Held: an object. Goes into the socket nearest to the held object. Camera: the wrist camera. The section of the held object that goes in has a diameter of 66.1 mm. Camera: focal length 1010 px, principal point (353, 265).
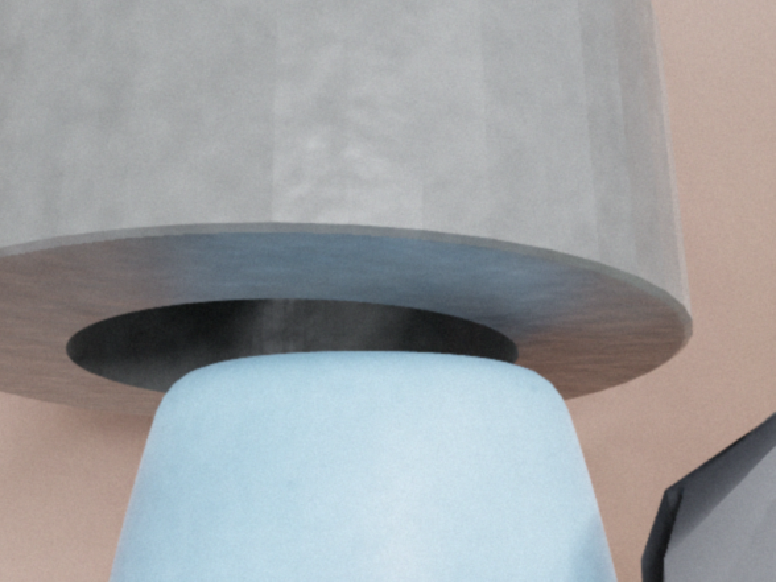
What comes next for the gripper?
Tilt the object's rear end 5° closer to the camera, pivoting on its leading end. Move the object 9.8 mm left and 13.4 mm farther from the camera. Then push it straight in.

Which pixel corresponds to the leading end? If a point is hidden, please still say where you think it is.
(362, 372)

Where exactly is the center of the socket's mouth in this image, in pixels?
(294, 361)

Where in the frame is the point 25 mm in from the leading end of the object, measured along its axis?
(362, 561)

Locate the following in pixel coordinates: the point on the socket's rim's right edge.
(515, 362)

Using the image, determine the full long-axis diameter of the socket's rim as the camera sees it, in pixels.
451 px

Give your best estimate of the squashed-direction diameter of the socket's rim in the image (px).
105 px

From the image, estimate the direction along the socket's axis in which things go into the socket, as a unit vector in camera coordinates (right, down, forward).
[0.00, -0.95, 0.32]

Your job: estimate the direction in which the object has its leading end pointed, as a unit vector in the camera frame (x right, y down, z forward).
[0.00, -0.97, 0.24]

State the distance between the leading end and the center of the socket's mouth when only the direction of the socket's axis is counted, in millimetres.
4.6 mm

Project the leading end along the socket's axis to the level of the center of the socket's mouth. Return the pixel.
(362, 340)
